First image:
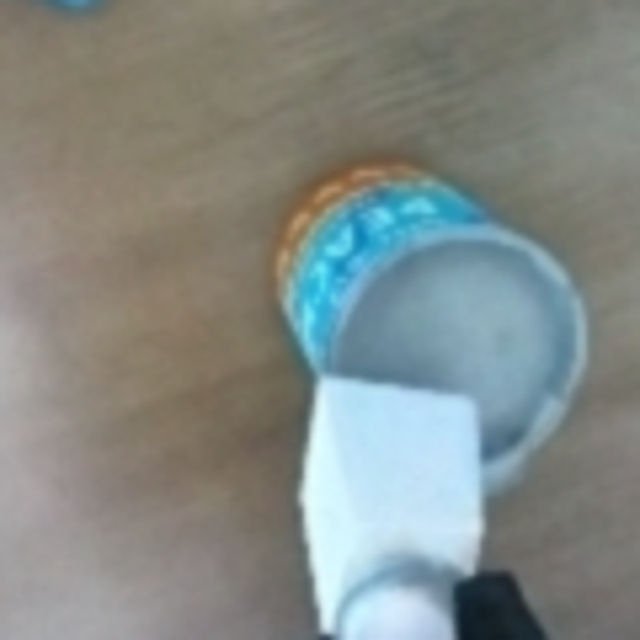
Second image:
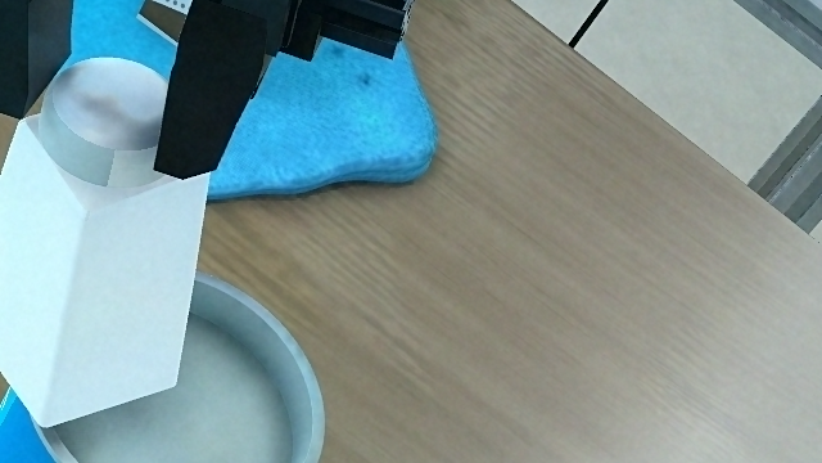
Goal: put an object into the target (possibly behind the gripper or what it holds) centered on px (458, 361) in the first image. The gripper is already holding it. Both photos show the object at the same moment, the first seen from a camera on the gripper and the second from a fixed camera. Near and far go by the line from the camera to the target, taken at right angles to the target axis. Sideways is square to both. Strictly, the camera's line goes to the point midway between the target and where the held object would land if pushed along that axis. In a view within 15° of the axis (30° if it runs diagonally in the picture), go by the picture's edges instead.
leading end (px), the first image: [384, 446]
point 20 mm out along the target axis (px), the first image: [484, 394]
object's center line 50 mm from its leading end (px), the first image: [403, 567]
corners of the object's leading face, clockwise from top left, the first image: [319, 373], [475, 396], [445, 513], [296, 494]
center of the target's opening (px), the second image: [178, 392]
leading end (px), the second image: [64, 346]
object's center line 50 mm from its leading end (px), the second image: [105, 180]
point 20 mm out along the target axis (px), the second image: [210, 341]
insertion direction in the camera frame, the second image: [-0.40, 0.57, 0.72]
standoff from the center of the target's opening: 0.51 cm
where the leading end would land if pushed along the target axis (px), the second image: [57, 359]
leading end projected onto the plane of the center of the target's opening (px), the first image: [379, 437]
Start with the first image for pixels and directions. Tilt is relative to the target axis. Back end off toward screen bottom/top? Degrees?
Toward screen bottom, 2.0°
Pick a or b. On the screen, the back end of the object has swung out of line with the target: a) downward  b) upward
a
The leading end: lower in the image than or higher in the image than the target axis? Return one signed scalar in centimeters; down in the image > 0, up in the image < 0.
1.79
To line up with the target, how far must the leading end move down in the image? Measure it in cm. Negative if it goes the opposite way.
-1.79
